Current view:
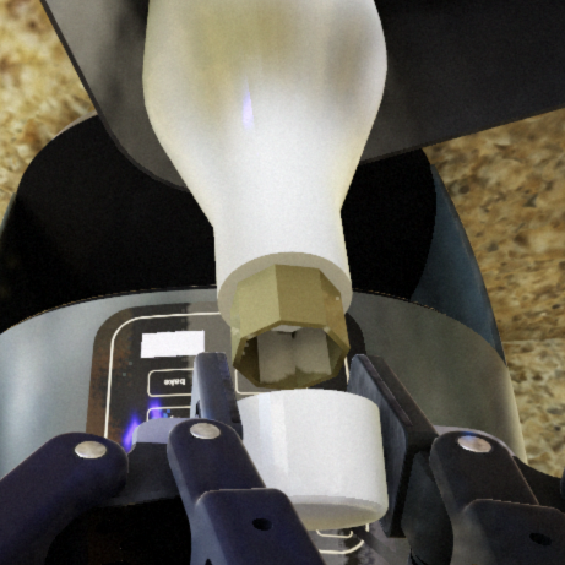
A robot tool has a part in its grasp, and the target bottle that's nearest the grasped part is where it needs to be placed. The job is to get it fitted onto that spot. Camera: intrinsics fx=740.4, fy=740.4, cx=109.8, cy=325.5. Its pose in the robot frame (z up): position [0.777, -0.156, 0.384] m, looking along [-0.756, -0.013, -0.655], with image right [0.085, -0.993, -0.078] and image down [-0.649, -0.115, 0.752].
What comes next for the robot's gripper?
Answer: Swing the part's tail end 15 deg toward the viewer, pivoting on its leading end. Move the part 2.7 mm away from the viewer. Then slide it straight on.
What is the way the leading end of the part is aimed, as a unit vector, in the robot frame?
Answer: [0.26, 0.06, -0.96]
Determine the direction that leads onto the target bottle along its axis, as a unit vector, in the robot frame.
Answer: [0.00, 0.00, -1.00]
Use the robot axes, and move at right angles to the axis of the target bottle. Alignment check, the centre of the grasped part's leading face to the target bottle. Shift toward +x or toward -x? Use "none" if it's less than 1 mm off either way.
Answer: -x
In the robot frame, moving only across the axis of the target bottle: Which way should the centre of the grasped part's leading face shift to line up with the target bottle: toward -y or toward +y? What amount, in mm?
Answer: -y, 0.6 mm
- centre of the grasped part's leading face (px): [298, 416]
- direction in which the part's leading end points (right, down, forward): [0.04, -0.90, 0.43]
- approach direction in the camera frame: [0.08, -0.75, 0.65]
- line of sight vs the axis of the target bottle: 51 deg
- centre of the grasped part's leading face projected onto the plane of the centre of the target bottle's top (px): [290, 349]
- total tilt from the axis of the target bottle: 16 deg
